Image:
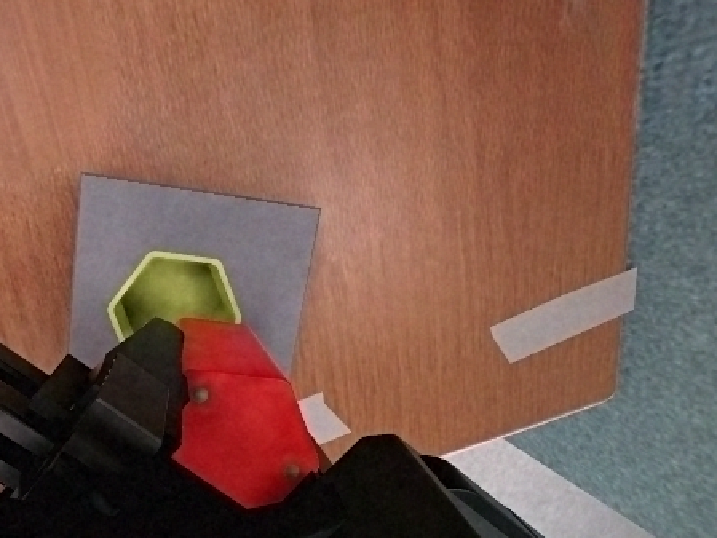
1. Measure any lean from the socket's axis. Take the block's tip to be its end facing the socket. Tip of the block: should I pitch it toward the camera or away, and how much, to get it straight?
Toward, 4°
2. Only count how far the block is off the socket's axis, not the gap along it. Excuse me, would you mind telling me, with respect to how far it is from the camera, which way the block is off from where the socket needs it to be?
Too far from the camera
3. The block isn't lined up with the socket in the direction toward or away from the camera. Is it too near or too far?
Too far
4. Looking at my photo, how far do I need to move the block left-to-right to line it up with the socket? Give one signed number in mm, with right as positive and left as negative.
-3 mm
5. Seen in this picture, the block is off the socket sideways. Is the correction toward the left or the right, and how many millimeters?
Toward the left, 3 mm
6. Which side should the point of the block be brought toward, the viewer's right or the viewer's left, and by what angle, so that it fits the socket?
The viewer's left, 4°
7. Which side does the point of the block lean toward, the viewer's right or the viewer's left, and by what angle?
The viewer's right, 4°
